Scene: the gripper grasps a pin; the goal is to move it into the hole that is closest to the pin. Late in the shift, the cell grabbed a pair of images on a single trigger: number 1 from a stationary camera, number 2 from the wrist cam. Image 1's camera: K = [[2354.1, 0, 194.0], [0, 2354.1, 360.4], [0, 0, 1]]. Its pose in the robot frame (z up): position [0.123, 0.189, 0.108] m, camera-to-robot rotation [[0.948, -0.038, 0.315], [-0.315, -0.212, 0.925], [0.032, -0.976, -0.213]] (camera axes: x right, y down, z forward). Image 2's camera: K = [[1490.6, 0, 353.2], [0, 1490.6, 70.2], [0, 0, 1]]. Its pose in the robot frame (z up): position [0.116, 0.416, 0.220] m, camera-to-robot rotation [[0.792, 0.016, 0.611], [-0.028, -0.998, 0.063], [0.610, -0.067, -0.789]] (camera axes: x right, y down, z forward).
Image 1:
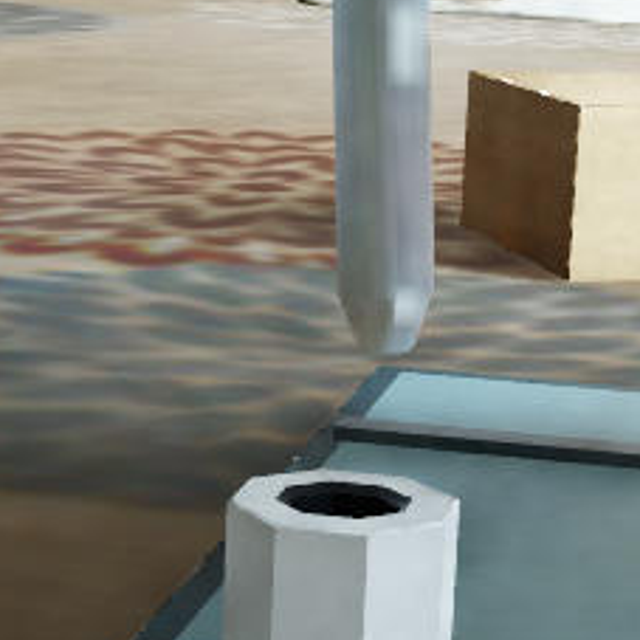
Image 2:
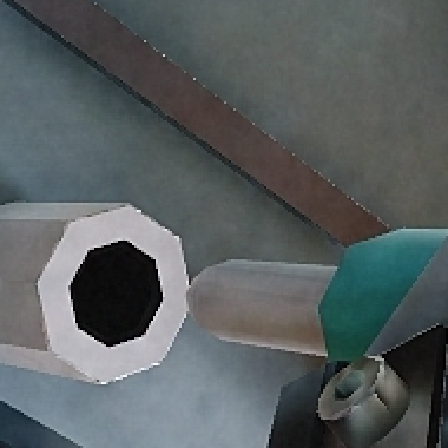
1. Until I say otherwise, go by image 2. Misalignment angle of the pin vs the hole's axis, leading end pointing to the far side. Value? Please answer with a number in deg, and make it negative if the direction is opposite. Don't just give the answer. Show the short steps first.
If it were straight, the pin would be seen about 32° from end-on
It's seen about 28° from end-on
Its tail end leans 32 - 28 = 4° to the near side, so its leading end points to the far side
Final answer: 4
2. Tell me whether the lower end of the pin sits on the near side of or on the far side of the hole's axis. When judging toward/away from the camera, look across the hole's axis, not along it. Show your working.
Image 2: leading end at (203, 296), hole at (117, 293)
Image 1: leading end at (386, 349), hole at (344, 499)
Let g be the gap along the axis, d the offset away from image 2's camera, and s the offset downward in image 2
s ≈ -0.6 mm
In image 2 it looks 10.7 mm out along the axis: 0.48 g + 0.88 d = 10.7
In image 1 it looks 15.1 mm out along the axis: 0.96 g + 0.06 d - 0.26 s = 15.1
Solving: g = 15.3 mm, d = 3.8 mm
Final answer: far side
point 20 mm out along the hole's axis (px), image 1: (353, 304)
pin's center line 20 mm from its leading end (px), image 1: (383, 150)
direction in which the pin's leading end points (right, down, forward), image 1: [0.03, 0.97, 0.23]
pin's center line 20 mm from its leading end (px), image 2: (286, 306)
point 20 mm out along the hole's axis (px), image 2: (197, 301)
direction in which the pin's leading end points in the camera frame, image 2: [-0.55, 0.07, 0.83]
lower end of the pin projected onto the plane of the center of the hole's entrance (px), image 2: (142, 290)
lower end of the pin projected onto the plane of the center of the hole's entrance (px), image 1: (379, 497)
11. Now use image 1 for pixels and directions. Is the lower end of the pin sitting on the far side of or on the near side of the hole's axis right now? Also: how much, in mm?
far side, 1.5 mm
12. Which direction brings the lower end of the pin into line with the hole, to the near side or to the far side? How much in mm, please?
near side, 1.5 mm
